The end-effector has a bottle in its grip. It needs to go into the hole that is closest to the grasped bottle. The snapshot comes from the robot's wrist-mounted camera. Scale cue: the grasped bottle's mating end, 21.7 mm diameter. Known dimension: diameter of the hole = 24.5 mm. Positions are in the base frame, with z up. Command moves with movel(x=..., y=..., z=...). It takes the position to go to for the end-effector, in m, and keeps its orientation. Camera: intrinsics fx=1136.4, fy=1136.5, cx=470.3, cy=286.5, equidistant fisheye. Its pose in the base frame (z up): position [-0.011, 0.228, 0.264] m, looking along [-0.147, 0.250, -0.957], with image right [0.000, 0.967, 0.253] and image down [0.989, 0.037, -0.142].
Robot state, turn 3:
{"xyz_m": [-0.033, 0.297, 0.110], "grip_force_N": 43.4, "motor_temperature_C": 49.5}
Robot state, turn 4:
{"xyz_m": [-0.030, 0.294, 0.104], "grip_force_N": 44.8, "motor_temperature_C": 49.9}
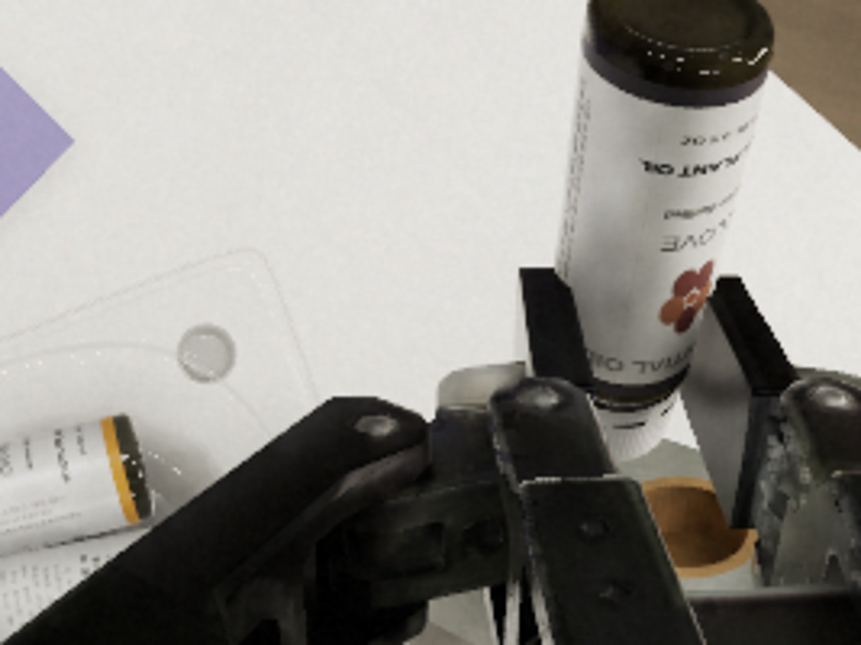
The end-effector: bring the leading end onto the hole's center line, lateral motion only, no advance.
movel(x=-0.032, y=0.309, z=0.106)

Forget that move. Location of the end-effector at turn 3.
[-0.033, 0.297, 0.110]

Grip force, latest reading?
44.8 N
